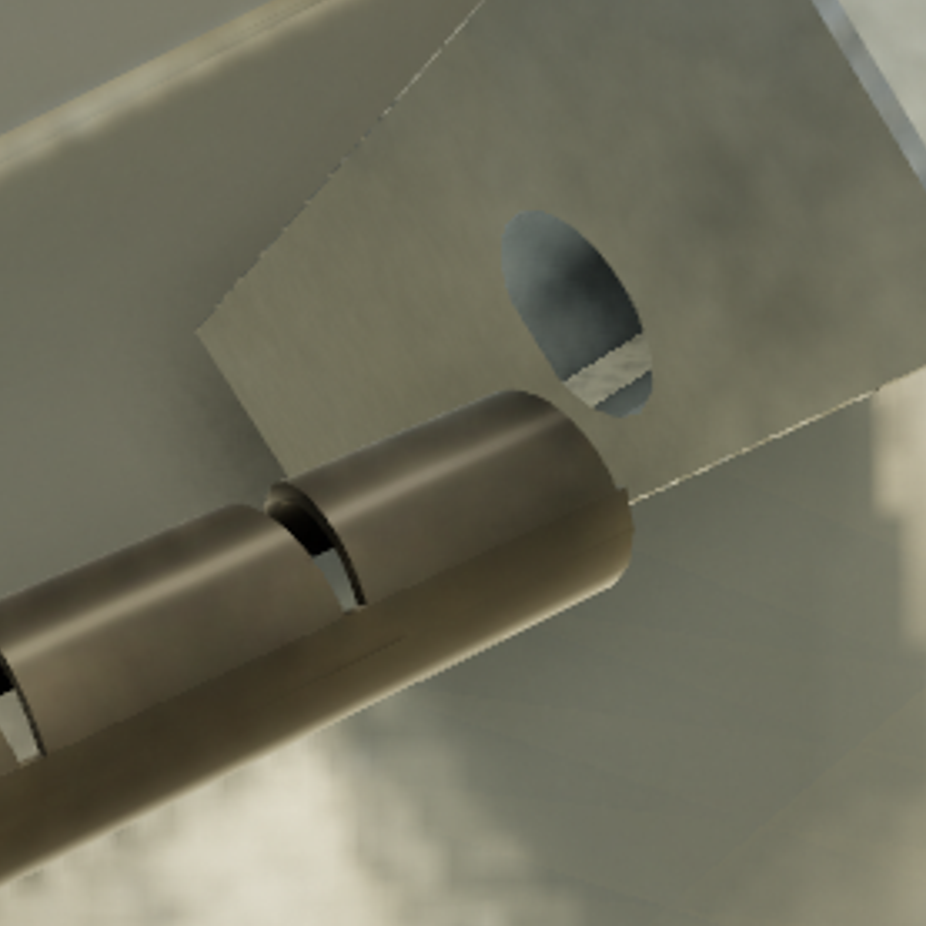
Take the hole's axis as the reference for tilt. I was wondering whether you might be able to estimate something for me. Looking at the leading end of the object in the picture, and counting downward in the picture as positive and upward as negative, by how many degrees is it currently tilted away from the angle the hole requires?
+8°
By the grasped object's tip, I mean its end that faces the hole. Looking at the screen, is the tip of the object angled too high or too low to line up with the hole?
Too low
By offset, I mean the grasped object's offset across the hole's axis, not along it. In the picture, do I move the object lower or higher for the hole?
Move it higher in the picture.
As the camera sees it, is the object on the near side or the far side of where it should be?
the near side
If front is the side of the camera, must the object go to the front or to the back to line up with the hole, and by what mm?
To the back, 3.6 mm.
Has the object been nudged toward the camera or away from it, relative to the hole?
Toward it
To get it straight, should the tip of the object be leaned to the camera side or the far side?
Lean it 8° to the camera side.
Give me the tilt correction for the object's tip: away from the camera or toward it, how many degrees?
Toward the camera, 8°
